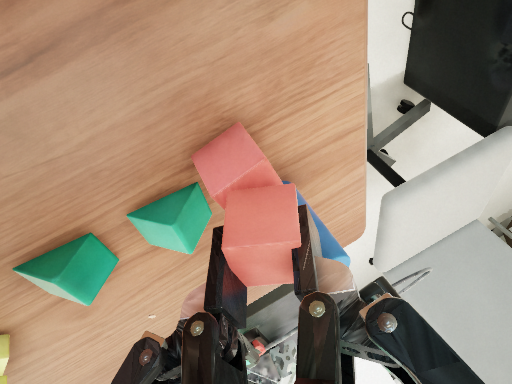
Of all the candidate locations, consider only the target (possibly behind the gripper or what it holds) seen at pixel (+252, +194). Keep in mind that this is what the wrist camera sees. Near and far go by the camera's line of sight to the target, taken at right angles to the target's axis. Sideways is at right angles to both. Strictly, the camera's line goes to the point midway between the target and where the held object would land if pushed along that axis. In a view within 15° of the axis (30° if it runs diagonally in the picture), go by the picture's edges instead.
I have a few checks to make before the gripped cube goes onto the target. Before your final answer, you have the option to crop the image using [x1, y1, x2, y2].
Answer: [160, 140, 340, 320]
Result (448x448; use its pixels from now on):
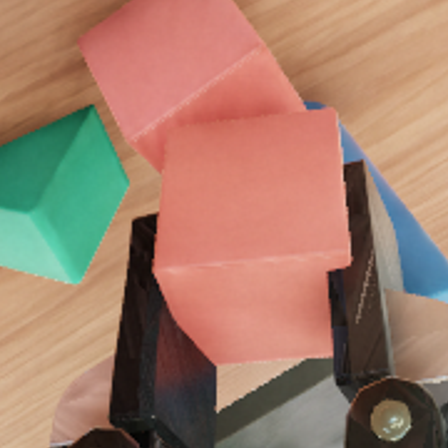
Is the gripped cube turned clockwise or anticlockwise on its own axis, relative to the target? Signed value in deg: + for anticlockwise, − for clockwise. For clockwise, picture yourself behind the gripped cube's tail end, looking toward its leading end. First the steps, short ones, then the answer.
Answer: Across its leading end, its midline runs from (184, 180) to (344, 163)
Matched to the target, that would run from (191, 194) to (339, 149)
So it's rolled about 16° clockwise
Final answer: -16
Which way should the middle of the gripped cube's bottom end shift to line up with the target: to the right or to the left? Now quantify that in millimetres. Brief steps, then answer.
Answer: Leading end at (263, 172), target at (230, 135)
Gap along the axis ≈ 10.0 mm
Pushed straight on, it lands at (239, 135)
Its miss has a component of 8.0 px to the right
Scale that way ≈ 5.41 px/mm
Offset = 8.0 / 5.41 = 1.5 mm
Final answer: 1.5 mm left
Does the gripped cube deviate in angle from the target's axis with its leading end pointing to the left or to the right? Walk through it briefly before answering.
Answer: Leading end at (263, 172)
20 mm back along its center line: (265, 266)
If it were straight, that would be at (318, 256)
The difference has a component of 49.3 px to the left
At about 6.17 px/mm, that's 49.3 / 6.17 = 8.0 mm
Its tail end leans asin(8.0 / 20) = 24° that way, so its leading end points to the right
Final answer: Right
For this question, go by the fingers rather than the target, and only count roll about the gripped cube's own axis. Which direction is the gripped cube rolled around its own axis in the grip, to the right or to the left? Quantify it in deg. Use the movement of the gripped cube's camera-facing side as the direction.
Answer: 12° right
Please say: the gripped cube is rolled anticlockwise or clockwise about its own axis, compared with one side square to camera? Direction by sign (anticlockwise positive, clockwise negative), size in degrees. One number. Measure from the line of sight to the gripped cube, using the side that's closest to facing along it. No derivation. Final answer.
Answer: +7
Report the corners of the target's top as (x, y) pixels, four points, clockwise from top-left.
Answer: (125, 143), (265, 43), (321, 129), (199, 214)
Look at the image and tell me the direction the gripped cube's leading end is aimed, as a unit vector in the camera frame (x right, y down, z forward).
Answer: [0.00, -0.73, 0.69]
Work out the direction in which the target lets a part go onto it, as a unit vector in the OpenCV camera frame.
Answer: [-0.43, -0.66, 0.62]
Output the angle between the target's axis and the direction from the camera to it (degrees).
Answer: 52
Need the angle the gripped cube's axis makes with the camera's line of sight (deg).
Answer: 50
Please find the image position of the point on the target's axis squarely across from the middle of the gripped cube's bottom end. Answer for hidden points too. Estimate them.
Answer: (254, 173)
